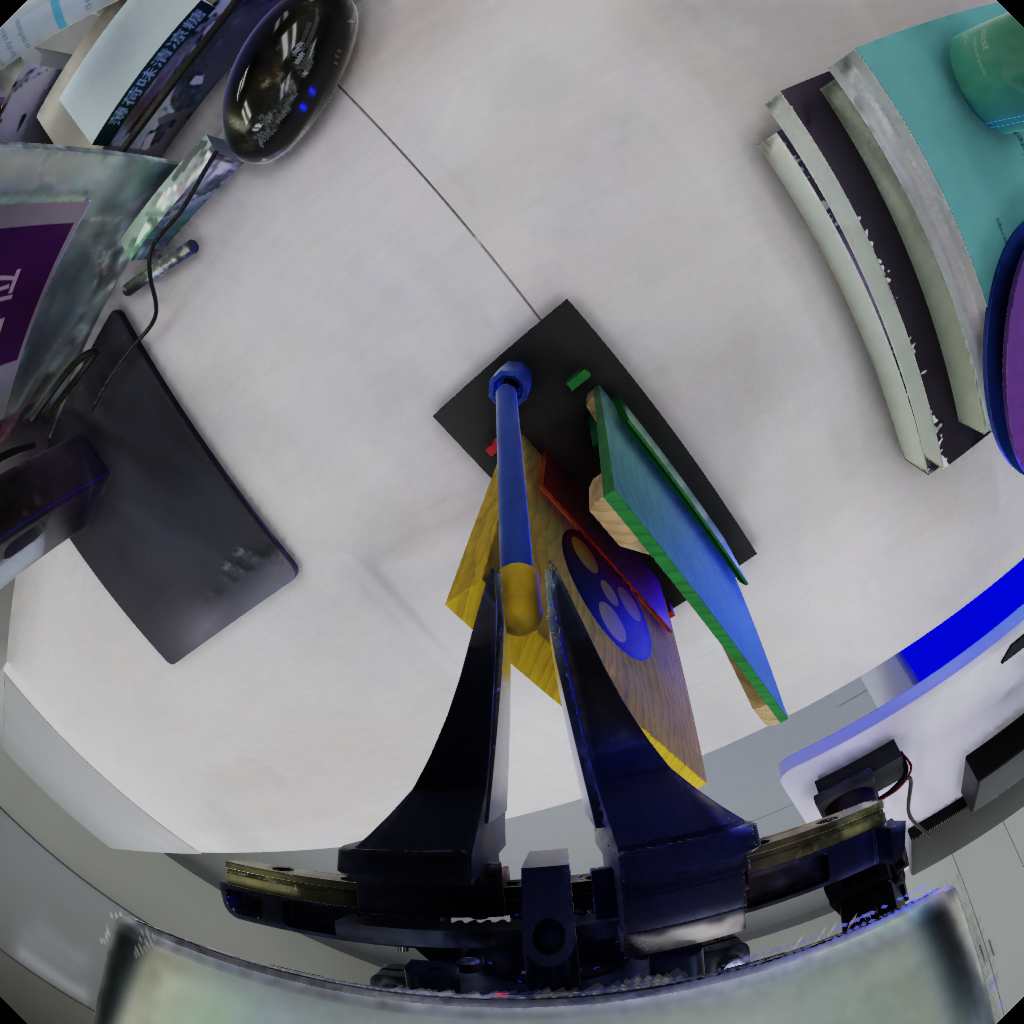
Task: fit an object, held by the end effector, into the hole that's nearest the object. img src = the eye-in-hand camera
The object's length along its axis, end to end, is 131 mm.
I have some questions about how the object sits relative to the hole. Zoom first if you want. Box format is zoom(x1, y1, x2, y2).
zoom(460, 330, 560, 430)
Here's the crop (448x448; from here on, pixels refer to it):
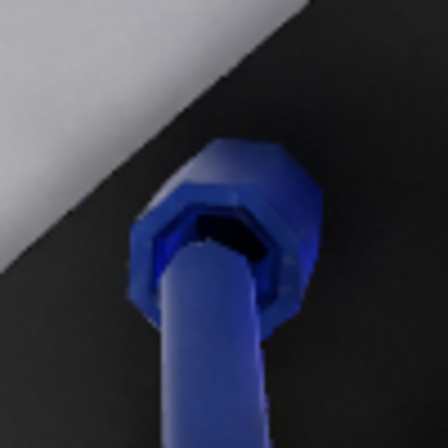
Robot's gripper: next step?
Tilt the object's back end 8° to the left and 15° toward the top of the picture, pivoting on its leading end. Shift the object 0.8 mm to the right. Then slide it straight in.
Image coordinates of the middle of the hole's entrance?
(215, 268)
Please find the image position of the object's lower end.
(206, 269)
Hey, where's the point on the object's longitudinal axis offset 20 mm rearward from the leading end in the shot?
(212, 364)
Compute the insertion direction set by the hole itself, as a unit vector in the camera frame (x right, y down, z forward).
[0.10, -0.44, 0.89]
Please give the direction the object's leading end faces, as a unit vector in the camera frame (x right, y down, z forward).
[-0.04, -0.66, 0.75]
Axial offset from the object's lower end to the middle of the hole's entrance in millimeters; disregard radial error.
Can't tell exactly from nearly end-on: roughly 0 to 6 mm. A look from the side would settle it.
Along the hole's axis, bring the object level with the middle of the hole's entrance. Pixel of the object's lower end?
(207, 267)
